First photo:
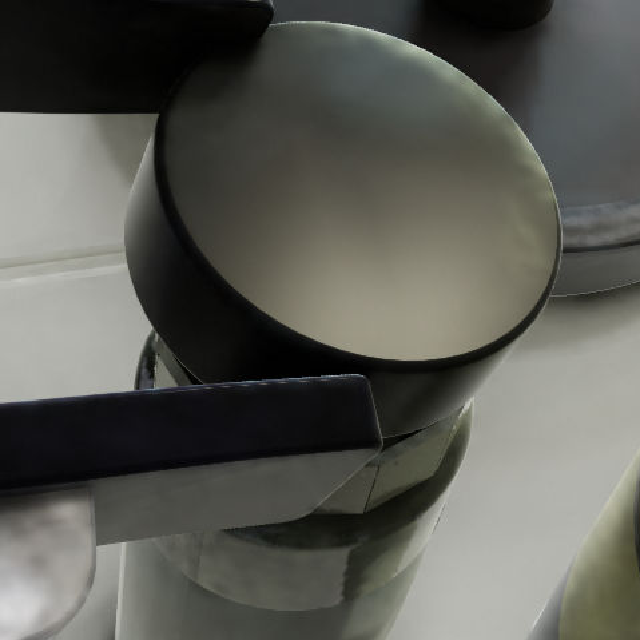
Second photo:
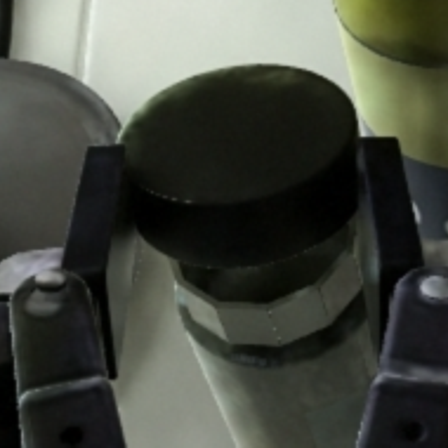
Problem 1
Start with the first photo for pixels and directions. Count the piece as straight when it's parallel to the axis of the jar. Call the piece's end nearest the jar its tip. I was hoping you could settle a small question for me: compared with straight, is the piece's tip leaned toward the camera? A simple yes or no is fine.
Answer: Yes
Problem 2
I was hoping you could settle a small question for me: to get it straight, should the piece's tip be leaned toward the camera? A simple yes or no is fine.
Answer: No
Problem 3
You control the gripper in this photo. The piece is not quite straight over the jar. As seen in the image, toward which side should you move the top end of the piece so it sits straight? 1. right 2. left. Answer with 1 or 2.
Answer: 2
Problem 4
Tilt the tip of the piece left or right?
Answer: Right
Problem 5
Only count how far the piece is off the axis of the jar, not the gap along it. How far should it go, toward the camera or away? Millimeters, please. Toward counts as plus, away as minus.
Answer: -1.1 mm
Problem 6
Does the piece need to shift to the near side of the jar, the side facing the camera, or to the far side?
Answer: far
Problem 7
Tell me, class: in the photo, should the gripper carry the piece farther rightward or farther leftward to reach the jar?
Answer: It should carry it farther rightward.
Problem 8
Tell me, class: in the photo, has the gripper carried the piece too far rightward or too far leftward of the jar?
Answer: It has carried it too far leftward.
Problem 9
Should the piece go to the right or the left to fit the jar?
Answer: It should go to the right.
